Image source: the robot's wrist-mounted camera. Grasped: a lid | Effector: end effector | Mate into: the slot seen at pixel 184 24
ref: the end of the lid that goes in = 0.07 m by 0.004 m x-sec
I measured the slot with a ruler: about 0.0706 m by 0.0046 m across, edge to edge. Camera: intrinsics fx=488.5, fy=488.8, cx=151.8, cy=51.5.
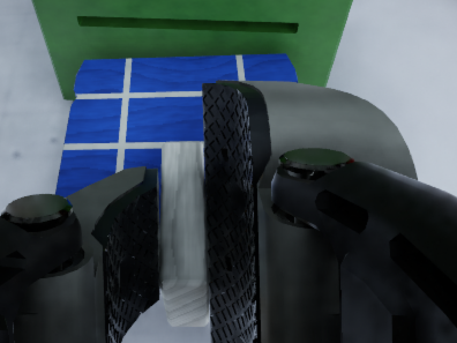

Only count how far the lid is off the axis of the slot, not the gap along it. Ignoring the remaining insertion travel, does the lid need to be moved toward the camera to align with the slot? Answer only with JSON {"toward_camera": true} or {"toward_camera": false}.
{"toward_camera": true}
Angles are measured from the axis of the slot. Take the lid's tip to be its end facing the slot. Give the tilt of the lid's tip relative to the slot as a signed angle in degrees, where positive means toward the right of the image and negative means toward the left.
-4.7°
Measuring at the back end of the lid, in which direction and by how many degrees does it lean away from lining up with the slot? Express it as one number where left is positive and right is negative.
-4.7°
